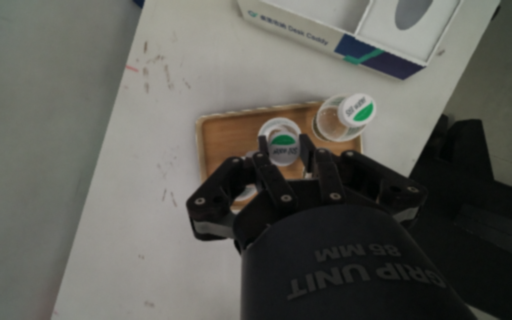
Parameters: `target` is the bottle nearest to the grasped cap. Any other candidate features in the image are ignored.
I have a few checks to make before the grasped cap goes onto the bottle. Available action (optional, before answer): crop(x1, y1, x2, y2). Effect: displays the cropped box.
crop(230, 110, 330, 210)
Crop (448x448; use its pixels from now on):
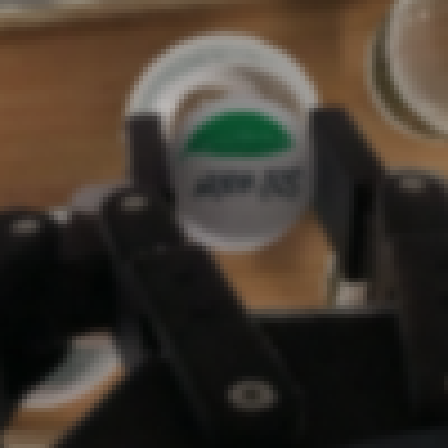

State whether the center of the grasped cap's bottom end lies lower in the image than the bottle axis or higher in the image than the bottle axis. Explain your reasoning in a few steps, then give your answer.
Leading end at (233,178), bottle at (201,129)
Gap along the axis ≈ 8.2 mm
Pushed straight on, it lands at (235,177)
Its miss has a component of 48.0 px down in the image
Scale that way ≈ 4.35 px/mm
Offset = 48.0 / 4.35 = 11.0 mm
=> lower

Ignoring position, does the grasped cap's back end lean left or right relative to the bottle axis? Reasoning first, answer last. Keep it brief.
Leading end at (233,178)
10 mm back along its center line: (239,171)
If it were straight, that would be at (230,180)
The difference has a component of 8.1 px right
At about 4.76 px/mm, that's 8.1 / 4.76 = 1.7 mm
Its back end leans asin(1.7 / 10) = 10° that way, so its leading end points left
=> right

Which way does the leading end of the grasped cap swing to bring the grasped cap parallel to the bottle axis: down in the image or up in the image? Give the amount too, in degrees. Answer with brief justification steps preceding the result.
Leading end at (233,178)
10 mm back along its center line: (239,171)
If it were straight, that would be at (230,180)
The difference has a component of 8.9 px up in the image
At about 4.73 px/mm, that's 8.9 / 4.73 = 1.9 mm
Its back end leans asin(1.9 / 10) = 11° that way, so its leading end points down in the image
=> up, 11 deg

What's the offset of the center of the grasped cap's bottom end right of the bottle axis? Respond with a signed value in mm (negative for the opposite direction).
7.8

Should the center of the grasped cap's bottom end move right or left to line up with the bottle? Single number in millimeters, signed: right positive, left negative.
-7.8

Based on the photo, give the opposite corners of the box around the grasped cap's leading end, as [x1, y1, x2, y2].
[160, 106, 306, 251]

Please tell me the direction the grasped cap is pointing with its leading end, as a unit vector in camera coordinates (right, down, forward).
[0.00, 0.11, 0.99]

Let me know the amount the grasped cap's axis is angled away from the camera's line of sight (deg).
11 deg
